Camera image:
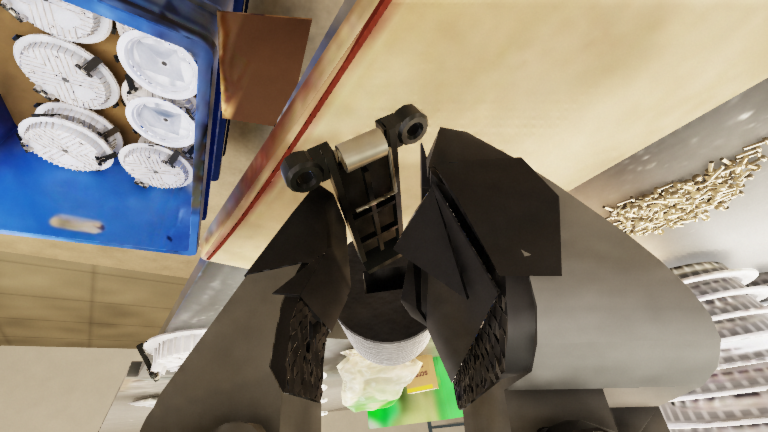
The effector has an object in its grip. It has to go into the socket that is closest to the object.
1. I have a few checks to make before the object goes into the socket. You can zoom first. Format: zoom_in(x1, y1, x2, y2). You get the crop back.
zoom_in(280, 130, 540, 390)
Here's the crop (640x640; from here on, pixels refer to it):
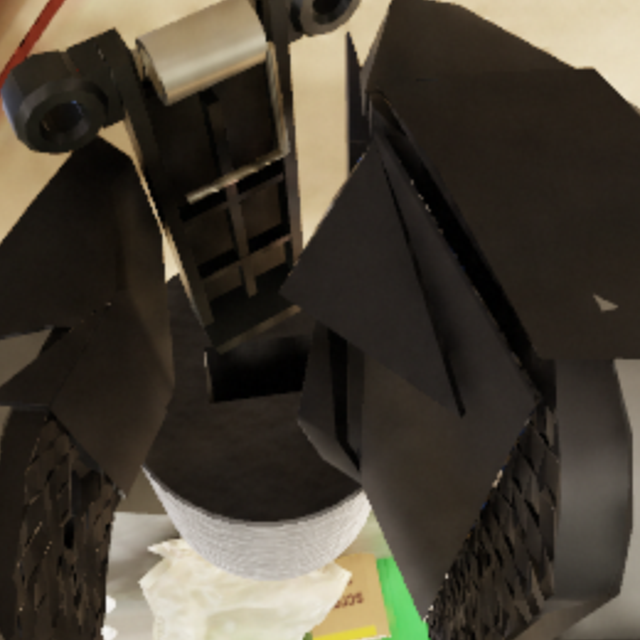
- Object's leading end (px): (255, 308)
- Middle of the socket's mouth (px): (264, 367)
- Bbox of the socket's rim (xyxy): [203, 333, 326, 403]
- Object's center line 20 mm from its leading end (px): (238, 225)
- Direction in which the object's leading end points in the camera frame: [0.09, 0.56, 0.82]
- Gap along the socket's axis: 11.8 mm
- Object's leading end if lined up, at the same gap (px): (262, 331)
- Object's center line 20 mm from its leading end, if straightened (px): (250, 222)
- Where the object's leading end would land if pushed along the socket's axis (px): (257, 345)
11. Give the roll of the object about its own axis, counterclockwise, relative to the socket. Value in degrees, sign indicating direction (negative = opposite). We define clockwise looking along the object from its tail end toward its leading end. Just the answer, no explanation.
21
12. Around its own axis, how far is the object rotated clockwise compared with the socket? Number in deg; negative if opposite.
-21
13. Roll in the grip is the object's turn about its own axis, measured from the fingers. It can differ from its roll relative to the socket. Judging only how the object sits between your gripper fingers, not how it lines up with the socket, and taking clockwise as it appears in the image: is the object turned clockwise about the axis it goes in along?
No
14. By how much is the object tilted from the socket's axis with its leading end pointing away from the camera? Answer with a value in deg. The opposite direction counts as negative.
1
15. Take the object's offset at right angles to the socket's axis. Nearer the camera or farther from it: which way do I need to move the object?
Nearer the camera.
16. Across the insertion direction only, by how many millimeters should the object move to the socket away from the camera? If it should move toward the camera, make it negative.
-3.4 mm
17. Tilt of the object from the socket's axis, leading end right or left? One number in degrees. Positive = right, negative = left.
4
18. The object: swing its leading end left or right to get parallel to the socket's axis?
Left
